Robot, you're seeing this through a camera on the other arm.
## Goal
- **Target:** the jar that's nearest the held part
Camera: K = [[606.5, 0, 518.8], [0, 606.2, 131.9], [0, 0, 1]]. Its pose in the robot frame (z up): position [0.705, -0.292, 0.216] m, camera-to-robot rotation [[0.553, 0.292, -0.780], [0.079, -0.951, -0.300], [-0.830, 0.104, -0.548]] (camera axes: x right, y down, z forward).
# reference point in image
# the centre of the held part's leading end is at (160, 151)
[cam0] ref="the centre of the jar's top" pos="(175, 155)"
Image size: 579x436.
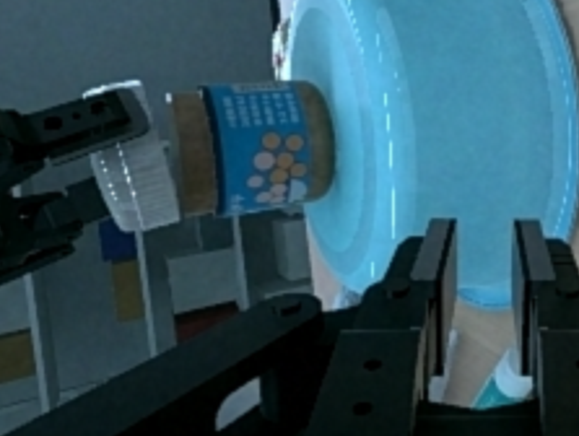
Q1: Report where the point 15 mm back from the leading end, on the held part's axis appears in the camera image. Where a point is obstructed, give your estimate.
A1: (124, 159)
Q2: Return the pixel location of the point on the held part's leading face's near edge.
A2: (164, 150)
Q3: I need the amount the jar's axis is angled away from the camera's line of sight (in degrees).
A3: 86
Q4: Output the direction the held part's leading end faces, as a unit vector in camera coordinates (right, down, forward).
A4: [0.81, -0.24, 0.54]
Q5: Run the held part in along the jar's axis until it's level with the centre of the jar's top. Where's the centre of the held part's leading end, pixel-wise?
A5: (175, 149)
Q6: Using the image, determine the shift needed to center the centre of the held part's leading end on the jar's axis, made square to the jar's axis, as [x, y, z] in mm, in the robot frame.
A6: [-3.3, -4.2, 0.0]
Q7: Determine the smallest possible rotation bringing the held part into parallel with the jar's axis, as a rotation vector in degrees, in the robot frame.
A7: [-7, -2, 0]
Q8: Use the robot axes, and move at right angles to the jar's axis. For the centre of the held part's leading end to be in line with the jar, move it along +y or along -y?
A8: -y
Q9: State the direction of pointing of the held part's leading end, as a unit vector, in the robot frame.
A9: [-0.04, 0.13, -0.99]
